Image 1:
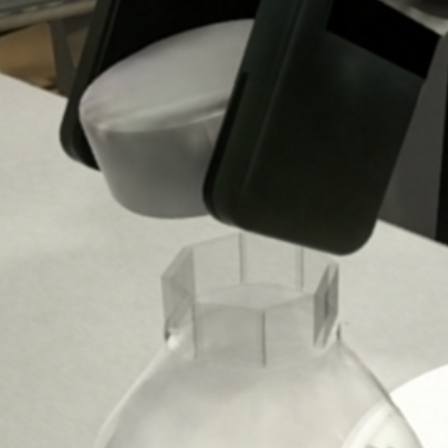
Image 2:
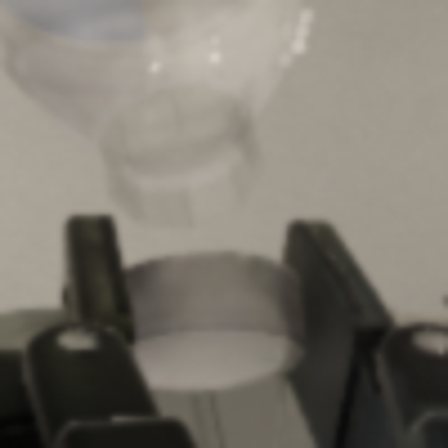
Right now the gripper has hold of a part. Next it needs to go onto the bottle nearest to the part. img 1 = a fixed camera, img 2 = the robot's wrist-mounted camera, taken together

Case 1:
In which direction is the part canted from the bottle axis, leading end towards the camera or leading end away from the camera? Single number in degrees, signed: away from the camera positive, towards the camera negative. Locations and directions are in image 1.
5
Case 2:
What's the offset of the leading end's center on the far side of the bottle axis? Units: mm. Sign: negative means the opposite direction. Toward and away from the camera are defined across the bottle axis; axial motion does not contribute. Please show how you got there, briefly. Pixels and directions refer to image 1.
Image 1: leading end at (223, 157), bottle at (250, 270)
Image 2: leading end at (200, 287), bottle at (187, 183)
Let g be the gap along the axis, d the offset away from image 1's camera, and s the offset to the right in image 1
s ≈ -3.0 mm
In image 1 it looks 14.2 mm out along the axis: 0.88 g + 0.47 d + 0.01 s = 14.2
In image 2 it looks 15.4 mm out along the axis: 0.78 g - 0.5 d - 0.38 s = 15.4
Solving: g = 17.1 mm, d = -1.8 mm
Answer: -1.8
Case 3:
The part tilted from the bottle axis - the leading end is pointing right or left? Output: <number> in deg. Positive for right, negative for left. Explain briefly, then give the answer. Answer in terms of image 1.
Leading end at (223, 157)
10 mm back along its center line: (199, 84)
If it were straight, that would be at (220, 78)
The difference has a component of 20.2 px left
At about 8.38 px/mm, that's 20.2 / 8.38 = 2.4 mm
Its back end leans asin(2.4 / 10) = 14° that way, so its leading end points right
Answer: 14
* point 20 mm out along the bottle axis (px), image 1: (246, 129)
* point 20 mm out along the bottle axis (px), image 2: (210, 290)
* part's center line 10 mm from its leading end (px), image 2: (203, 351)
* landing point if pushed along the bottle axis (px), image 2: (182, 198)
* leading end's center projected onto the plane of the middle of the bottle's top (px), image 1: (228, 277)
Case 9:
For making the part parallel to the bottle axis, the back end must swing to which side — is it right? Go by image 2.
yes
